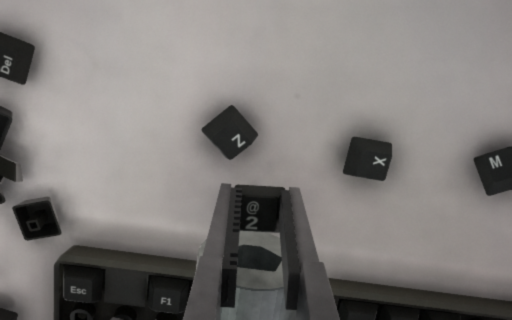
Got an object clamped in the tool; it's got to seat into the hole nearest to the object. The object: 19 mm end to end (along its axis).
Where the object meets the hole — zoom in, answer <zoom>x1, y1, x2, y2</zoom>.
<zoom>180, 170, 300, 290</zoom>
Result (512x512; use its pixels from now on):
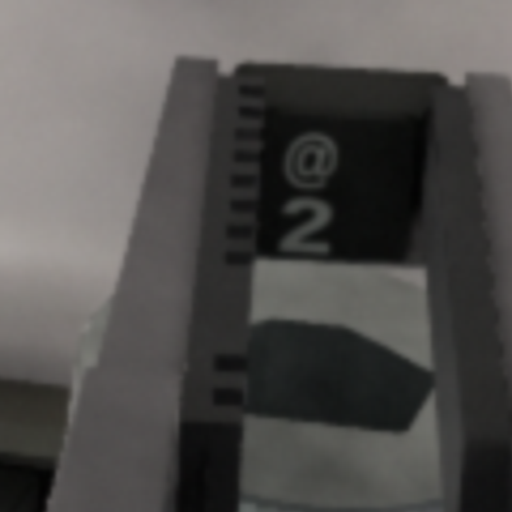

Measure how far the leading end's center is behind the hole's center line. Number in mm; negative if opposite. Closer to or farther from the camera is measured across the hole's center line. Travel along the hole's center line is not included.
3.2

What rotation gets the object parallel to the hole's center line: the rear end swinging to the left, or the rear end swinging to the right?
right

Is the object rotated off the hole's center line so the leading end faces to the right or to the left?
right

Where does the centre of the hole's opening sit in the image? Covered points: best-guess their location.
(309, 370)

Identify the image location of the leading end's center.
(328, 270)

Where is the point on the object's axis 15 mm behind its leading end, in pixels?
(339, 112)

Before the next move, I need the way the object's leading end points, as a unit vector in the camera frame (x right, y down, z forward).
[-0.06, 0.93, 0.37]

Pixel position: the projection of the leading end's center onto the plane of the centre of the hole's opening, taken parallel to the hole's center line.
(315, 351)

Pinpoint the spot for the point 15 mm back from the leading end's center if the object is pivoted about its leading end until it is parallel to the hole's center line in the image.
(353, 114)
